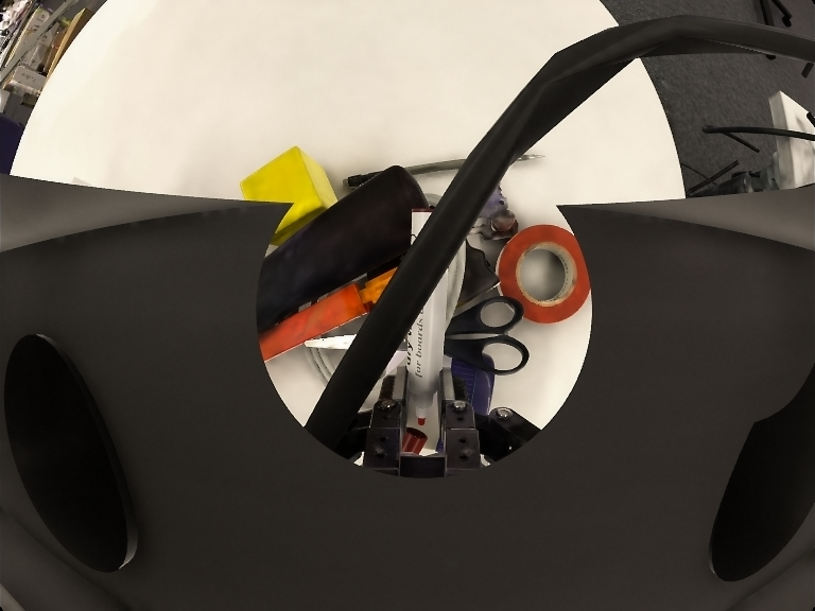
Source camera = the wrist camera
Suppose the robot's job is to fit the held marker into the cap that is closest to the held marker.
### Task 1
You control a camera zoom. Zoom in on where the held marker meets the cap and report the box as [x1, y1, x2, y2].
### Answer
[380, 350, 490, 460]
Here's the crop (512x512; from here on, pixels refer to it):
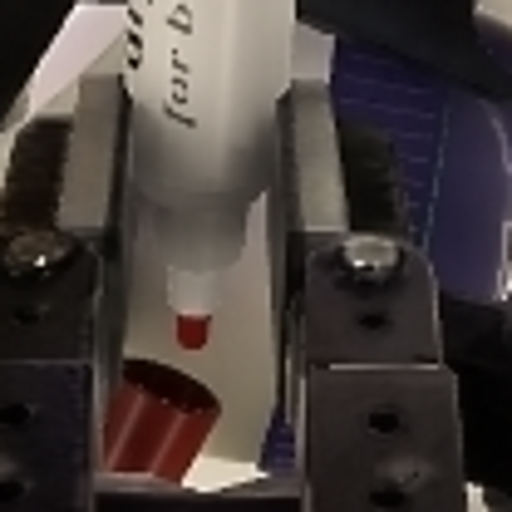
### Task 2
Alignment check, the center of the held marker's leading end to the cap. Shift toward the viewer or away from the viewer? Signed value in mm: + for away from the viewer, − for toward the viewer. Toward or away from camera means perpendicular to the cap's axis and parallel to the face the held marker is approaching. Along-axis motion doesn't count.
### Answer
1.9
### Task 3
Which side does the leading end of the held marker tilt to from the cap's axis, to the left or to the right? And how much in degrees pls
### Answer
18 deg right
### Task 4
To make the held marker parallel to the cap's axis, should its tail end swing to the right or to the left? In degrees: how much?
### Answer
18 deg right
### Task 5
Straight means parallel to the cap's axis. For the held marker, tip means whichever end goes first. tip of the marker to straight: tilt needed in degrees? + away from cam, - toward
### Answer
-18°
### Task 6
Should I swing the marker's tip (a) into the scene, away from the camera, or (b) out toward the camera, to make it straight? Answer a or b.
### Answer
b
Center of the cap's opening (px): x=170, y=384
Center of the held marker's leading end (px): x=191, y=346
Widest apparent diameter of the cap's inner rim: 98 px
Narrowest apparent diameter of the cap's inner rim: 31 px
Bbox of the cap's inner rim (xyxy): [124, 360, 215, 409]
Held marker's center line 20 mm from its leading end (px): x=200, y=206
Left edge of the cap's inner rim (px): x=125, y=363
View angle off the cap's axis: 72 deg
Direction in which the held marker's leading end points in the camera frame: [-0.03, 0.97, 0.23]
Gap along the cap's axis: 6.5 mm
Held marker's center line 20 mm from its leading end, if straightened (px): x=258, y=205
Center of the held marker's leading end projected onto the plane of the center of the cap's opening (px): x=170, y=390
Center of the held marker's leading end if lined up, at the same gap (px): x=191, y=341
